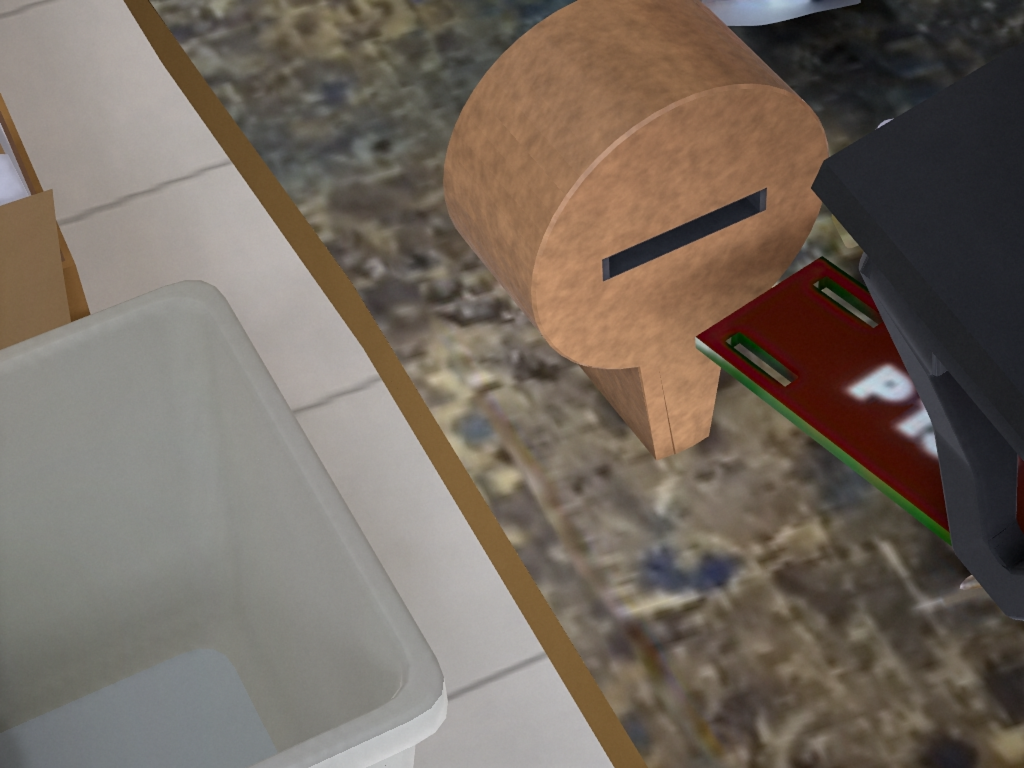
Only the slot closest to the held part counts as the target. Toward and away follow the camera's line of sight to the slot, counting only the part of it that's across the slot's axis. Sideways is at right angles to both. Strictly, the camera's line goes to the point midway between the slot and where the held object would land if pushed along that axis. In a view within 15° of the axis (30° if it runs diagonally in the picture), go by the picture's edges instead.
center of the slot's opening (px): [685, 234]
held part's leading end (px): [759, 301]
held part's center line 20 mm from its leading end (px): [843, 363]
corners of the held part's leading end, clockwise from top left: [695, 336], [822, 255], [821, 267], [695, 347]
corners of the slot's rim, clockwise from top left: [609, 257], [760, 191], [759, 211], [609, 277]
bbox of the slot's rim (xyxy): [609, 191, 760, 277]
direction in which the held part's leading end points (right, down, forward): [-0.62, -0.52, 0.59]
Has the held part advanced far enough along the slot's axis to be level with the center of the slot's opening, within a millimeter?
no
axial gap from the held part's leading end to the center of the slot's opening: 22.4 mm
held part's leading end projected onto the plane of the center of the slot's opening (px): [687, 222]
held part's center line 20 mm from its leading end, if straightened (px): [828, 376]
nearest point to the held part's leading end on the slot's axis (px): [757, 312]
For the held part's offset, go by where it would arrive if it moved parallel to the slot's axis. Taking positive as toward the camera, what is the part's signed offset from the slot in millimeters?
+2.0 mm
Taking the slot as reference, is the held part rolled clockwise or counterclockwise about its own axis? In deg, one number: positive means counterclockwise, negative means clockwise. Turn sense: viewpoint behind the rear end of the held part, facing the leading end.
0
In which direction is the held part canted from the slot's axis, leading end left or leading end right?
left
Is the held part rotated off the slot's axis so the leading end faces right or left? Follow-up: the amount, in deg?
9 deg left
